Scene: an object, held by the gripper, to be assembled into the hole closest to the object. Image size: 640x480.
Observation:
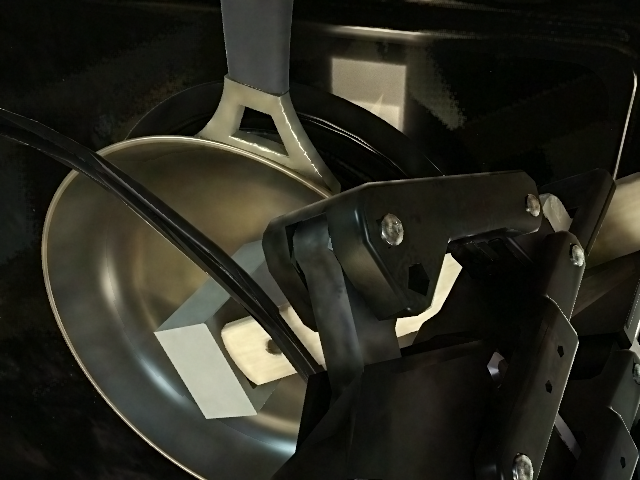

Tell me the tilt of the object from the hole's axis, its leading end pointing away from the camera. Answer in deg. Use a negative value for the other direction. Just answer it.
-2
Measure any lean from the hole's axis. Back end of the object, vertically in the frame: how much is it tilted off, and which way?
9°, up
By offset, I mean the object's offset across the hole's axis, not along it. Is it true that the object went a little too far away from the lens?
No
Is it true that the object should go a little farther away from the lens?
Yes
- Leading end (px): (235,356)
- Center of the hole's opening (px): (242,355)
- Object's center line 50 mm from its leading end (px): (339,319)
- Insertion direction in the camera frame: [-0.81, 0.20, 0.55]
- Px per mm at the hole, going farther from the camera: 1.7
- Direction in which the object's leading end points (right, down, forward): [-0.80, 0.35, 0.48]
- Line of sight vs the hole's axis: 49°
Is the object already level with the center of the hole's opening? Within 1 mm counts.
Yes
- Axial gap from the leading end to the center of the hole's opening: 0.6 mm
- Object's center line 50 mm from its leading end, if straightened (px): (341,341)
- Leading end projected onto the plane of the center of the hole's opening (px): (234,357)
